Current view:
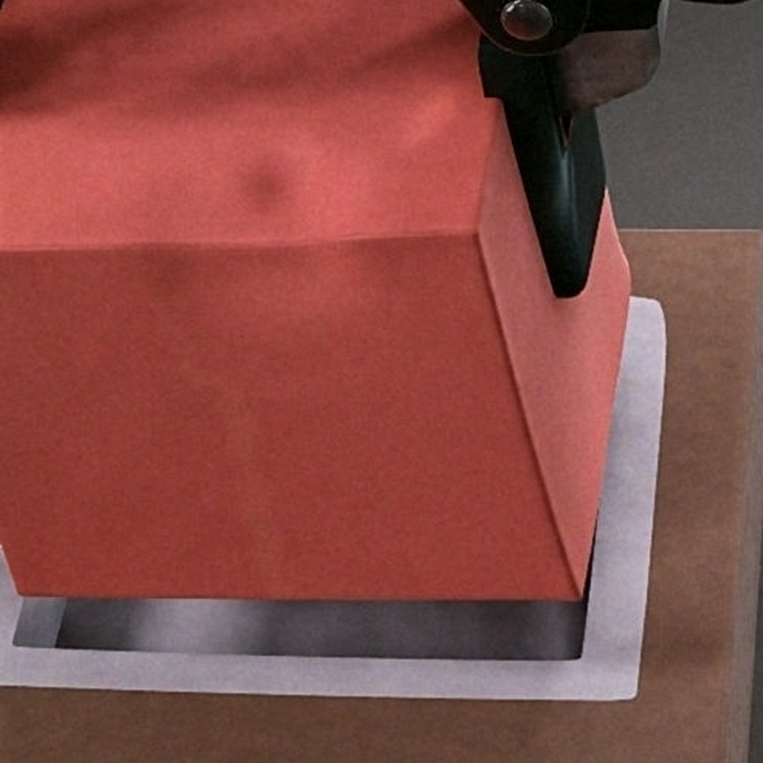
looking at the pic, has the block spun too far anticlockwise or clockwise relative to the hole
clockwise

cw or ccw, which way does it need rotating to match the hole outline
ccw

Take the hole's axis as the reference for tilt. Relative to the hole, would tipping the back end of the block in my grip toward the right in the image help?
Yes

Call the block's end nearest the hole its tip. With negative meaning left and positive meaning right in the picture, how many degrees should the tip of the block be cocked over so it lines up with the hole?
-4°

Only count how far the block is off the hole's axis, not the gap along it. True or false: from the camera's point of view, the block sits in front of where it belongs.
True

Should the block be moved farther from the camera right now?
Yes

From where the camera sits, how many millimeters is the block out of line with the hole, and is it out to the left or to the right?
2.3 mm, to the right
